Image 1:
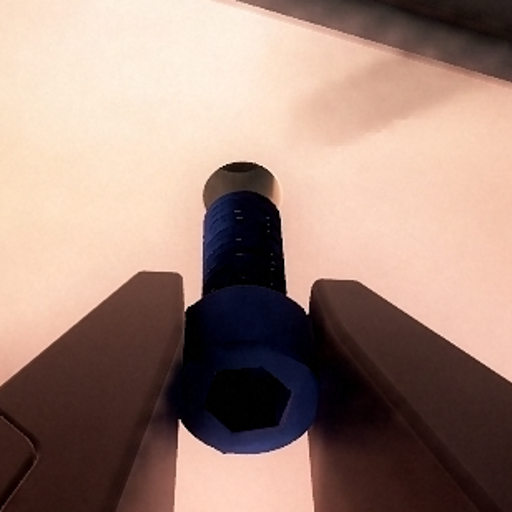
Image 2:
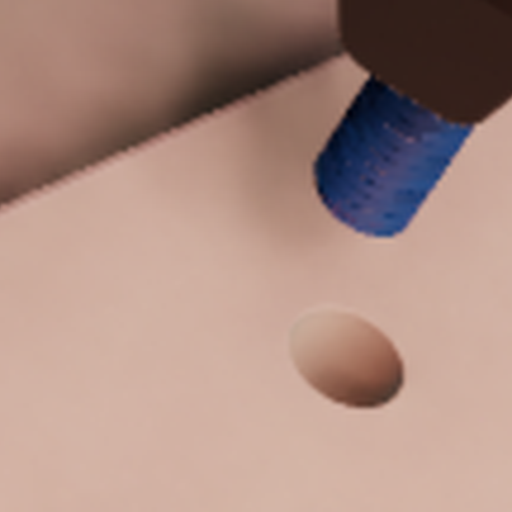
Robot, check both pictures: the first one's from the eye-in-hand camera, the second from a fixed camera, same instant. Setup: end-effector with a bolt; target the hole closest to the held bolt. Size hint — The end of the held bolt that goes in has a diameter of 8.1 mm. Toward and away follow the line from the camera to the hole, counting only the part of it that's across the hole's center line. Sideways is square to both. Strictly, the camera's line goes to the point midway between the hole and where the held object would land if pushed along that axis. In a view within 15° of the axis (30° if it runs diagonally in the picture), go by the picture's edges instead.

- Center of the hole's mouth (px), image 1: (242, 196)
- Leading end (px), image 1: (242, 220)
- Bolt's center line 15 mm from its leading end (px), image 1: (244, 305)
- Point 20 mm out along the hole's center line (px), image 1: (247, 292)
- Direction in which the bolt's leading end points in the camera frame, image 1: [0.03, -0.46, 0.89]
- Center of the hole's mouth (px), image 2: (347, 356)
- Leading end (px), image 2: (362, 191)
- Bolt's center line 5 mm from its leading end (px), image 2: (391, 147)
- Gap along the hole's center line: 14.6 mm
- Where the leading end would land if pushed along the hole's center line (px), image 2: (284, 318)
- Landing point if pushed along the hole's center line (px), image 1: (238, 155)
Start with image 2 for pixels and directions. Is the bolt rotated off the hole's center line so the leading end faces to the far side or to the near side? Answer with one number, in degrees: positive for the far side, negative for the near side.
0.8
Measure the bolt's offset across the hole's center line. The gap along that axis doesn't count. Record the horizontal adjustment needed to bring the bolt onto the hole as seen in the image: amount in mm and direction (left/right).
5.4 mm right
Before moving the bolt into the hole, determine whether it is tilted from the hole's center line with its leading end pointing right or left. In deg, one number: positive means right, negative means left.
-1.2
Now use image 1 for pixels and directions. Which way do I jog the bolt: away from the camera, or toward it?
away
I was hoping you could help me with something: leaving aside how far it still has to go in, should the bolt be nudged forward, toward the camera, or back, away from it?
back
